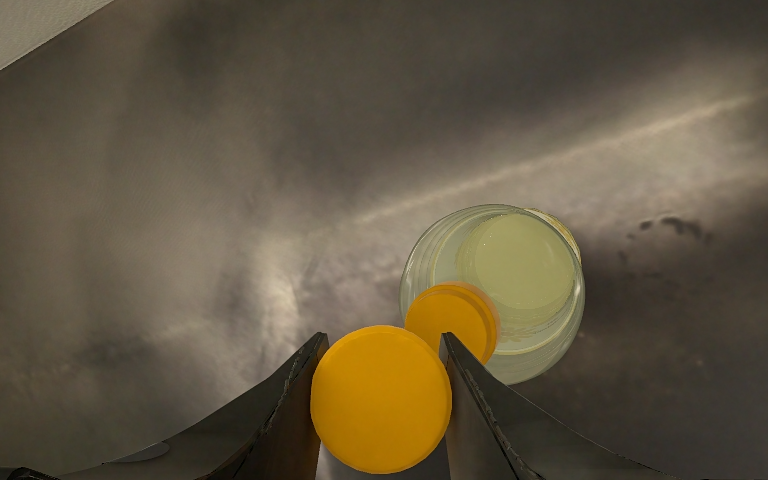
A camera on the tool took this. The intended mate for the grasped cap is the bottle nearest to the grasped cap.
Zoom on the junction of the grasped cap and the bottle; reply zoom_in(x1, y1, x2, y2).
zoom_in(290, 170, 600, 480)
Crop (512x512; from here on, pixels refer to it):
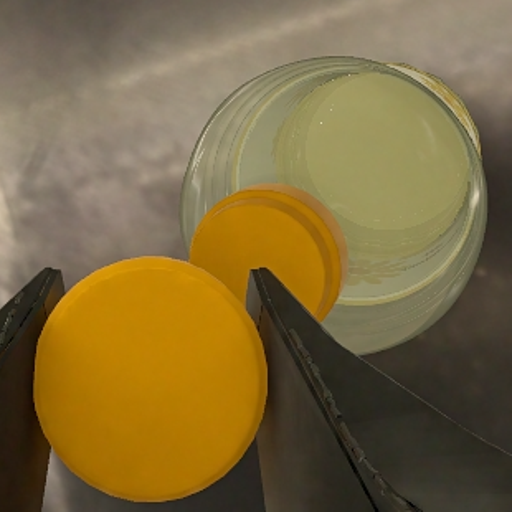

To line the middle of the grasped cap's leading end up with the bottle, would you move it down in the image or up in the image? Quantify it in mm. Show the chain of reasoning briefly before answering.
Leading end at (152, 363), bottle at (254, 274)
Gap along the axis ≈ 36.1 mm
Pushed straight on, it lands at (218, 303)
Its miss has a component of 32.6 px down in the image
Scale that way ≈ 5.1 px/mm
Offset = 32.6 / 5.1 = 6.4 mm
Final answer: 6.4 mm up

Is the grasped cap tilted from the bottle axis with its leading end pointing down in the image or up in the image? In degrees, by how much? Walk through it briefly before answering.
Leading end at (152, 363)
10 mm back along its center line: (150, 373)
If it were straight, that would be at (128, 386)
The difference has a component of 13.8 px up in the image
At about 6.86 px/mm, that's 13.8 / 6.86 = 2.0 mm
Its rear end leans asin(2.0 / 10) = 12° that way, so its leading end points down in the image
Final answer: 12° down

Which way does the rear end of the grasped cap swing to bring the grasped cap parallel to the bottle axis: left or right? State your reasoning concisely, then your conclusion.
Leading end at (152, 363)
10 mm back along its center line: (150, 373)
If it were straight, that would be at (128, 386)
The difference has a component of 20.7 px right
At about 6.55 px/mm, that's 20.7 / 6.55 = 3.2 mm
Its rear end leans asin(3.2 / 10) = 19° that way, so its leading end points left
Final answer: left
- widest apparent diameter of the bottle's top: 146 px
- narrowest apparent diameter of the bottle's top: 133 px
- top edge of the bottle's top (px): (255, 203)
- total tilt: 22°
